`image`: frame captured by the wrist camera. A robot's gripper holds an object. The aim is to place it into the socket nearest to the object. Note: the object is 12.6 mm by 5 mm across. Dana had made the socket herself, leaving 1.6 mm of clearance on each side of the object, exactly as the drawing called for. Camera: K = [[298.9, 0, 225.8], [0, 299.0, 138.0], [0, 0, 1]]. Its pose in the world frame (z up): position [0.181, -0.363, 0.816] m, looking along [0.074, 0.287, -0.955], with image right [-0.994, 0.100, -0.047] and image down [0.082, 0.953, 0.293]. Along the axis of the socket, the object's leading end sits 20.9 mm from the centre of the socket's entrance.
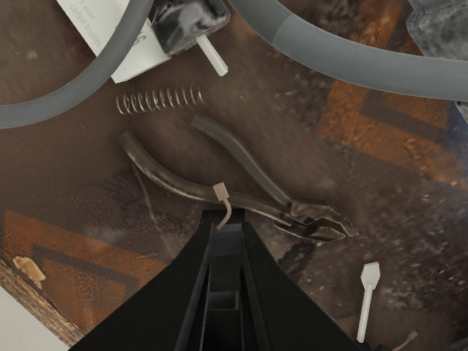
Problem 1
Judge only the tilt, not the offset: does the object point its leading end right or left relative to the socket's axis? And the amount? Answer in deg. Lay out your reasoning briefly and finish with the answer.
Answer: Leading end at [225, 251]
20 mm back along its center line: [226, 203]
If it were straight, that would be at [220, 204]
The difference has a component of 5.7 px right
At about 2.8 px/mm, that's 5.7 / 2.8 = 2.0 mm
Its tail end leans asin(2.0 / 20) = 6° that way, so its leading end points left
=> 6° left

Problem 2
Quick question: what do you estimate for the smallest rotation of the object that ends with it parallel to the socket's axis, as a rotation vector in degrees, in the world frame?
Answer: [-1, 0, 6]

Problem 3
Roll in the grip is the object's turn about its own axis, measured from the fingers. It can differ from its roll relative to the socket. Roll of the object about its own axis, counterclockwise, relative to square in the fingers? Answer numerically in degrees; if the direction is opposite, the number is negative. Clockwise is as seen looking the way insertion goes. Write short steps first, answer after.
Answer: Across its leading end, its midline runs from [209, 253] to [242, 250]
Square in the fingers, that would run from [209, 251] to [242, 251]
So it's rolled about 10° counterclockwise
=> +10

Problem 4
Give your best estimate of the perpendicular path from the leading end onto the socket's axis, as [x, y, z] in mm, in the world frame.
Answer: [6.0, -0.1, 1.8]

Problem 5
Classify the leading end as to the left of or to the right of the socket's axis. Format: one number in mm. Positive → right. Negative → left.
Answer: +6.2

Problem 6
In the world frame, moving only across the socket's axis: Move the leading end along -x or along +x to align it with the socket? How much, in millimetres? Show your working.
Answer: Move right ≈ -6.2 mm, along [-0.99, 0.01, -0.15]
Move to the far side ≈ -0.9 mm, along [0.15, 0.00, -0.99]
x: -6.2 × -0.99 + -0.9 × 0.15 = 6.0 mm
=> 6.0 mm +x

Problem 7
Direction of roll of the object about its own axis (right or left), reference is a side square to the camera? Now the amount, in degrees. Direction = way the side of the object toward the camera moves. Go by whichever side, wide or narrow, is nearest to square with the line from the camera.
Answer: 9° right

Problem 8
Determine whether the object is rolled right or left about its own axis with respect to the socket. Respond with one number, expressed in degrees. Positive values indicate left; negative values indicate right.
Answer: -12
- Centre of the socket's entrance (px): [215, 300]
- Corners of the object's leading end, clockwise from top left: [209, 248], [240, 246], [243, 254], [210, 257]
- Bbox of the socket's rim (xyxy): [193, 291, 235, 309]
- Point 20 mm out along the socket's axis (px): [209, 257]
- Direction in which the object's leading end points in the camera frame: [-0.01, 0.96, 0.28]
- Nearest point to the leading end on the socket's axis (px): [209, 255]
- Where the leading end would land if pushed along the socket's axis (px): [230, 296]
